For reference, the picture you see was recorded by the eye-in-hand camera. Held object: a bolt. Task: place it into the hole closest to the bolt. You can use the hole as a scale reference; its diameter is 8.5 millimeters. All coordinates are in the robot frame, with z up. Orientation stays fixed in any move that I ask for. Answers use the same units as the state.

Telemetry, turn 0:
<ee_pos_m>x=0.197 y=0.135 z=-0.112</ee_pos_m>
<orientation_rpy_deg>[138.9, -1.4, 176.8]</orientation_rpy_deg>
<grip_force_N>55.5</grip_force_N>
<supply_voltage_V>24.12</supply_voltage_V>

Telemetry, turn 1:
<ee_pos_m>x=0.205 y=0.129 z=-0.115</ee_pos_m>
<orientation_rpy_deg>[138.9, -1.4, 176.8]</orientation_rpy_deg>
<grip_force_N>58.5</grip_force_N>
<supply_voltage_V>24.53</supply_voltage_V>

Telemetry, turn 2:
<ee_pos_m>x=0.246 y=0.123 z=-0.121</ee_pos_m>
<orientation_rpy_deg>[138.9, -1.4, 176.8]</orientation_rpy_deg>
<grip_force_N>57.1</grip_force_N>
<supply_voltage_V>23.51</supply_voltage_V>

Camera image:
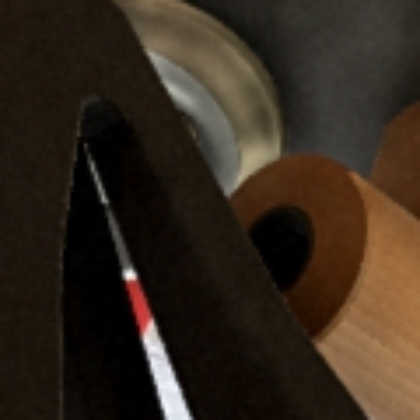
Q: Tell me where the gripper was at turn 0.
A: x=0.197 y=0.135 z=-0.112
